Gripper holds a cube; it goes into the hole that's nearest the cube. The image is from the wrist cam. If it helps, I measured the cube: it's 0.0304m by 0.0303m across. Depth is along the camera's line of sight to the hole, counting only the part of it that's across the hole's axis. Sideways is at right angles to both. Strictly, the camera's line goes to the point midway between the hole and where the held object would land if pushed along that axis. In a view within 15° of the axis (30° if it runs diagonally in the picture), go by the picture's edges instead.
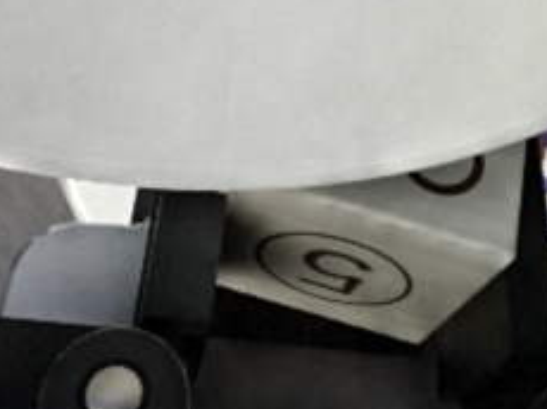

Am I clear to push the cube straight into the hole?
No. Twist the cube 10° counterclockwise, as seen from its tail end. Then push it straight in.
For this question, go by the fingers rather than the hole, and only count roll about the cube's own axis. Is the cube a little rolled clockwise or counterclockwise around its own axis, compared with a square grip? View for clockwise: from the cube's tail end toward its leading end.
Clockwise
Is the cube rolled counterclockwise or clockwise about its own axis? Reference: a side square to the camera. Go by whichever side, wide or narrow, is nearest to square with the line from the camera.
Counterclockwise
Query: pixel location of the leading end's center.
(333, 210)
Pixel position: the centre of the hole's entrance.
(320, 241)
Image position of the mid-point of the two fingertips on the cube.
(353, 81)
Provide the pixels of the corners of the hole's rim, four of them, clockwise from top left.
(226, 135), (420, 163), (423, 359), (199, 335)
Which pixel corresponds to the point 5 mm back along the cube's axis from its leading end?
(341, 194)
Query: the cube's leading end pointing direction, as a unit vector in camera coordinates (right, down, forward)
[-0.21, 0.51, 0.83]
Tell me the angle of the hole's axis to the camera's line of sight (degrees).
25°
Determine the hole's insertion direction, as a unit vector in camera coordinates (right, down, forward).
[-0.21, 0.51, 0.84]
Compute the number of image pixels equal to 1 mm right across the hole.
6.7
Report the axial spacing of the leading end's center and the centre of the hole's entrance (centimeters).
1.09 cm
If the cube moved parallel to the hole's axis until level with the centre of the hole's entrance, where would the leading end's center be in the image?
(318, 239)
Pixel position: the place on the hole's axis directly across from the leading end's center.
(335, 211)
